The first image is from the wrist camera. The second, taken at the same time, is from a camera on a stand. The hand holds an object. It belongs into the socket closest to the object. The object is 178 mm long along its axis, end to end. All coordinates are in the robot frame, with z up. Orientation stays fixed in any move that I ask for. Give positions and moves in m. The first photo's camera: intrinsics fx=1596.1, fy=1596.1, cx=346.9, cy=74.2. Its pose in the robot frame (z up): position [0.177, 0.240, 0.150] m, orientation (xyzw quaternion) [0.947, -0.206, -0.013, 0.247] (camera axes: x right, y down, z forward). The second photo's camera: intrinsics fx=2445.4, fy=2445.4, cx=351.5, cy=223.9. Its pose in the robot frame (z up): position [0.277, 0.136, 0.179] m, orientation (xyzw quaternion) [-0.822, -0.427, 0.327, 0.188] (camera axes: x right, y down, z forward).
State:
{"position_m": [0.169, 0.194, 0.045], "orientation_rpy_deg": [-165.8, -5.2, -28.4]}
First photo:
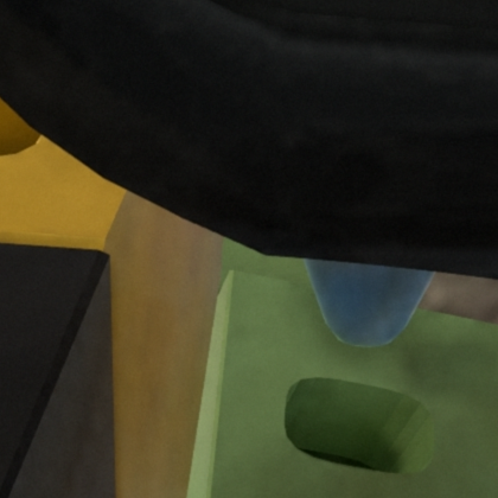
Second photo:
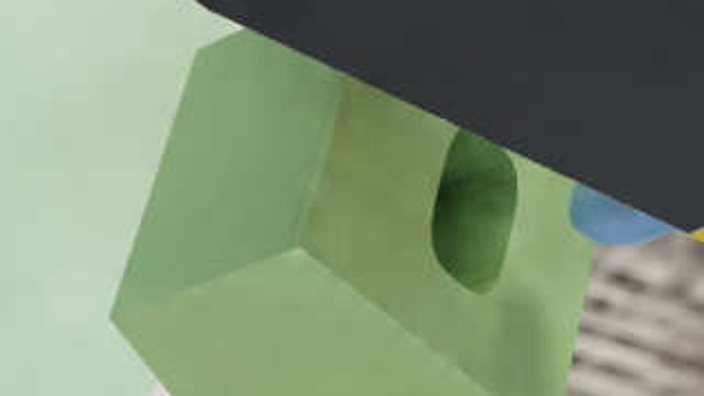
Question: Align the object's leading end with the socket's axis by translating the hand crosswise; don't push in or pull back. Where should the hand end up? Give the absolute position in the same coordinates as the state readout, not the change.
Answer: [0.168, 0.191, 0.051]

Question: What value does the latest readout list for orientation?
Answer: [-165.8, -5.2, -28.4]

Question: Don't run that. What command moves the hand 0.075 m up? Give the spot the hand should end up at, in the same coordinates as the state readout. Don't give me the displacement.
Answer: [0.169, 0.194, 0.120]
